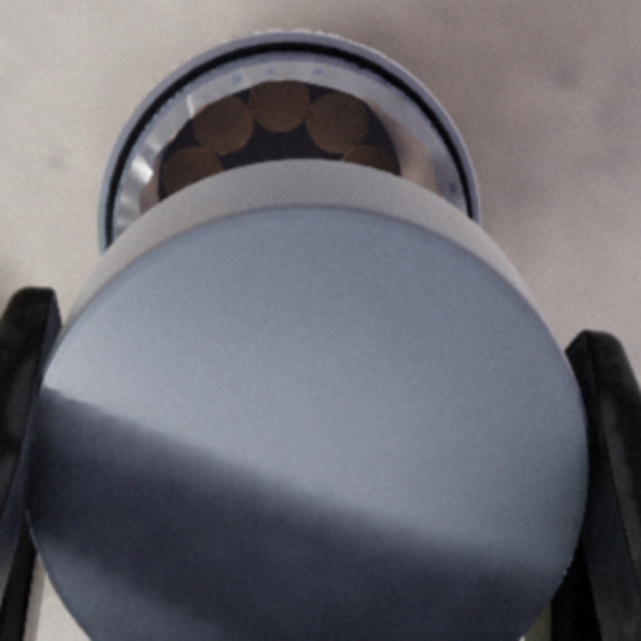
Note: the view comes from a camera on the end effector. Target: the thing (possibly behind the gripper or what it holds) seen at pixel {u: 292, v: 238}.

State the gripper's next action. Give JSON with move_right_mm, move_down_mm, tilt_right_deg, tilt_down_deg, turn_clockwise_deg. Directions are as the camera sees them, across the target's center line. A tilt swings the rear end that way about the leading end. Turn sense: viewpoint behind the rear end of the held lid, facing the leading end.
{"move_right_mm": -0.5, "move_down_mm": -14.3, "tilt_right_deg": 1, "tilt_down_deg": -10, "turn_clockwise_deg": 0}
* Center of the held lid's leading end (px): (303, 403)
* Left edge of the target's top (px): (113, 238)
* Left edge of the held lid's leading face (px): (53, 403)
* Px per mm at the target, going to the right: 8.7
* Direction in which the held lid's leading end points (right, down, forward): [-0.01, -0.22, 0.98]

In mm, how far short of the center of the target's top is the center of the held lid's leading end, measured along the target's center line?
Hard to tell when looking along the axis: about 18 to 34 mm. A look from the side would settle it.
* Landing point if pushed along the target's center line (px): (297, 362)
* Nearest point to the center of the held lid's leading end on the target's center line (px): (298, 258)
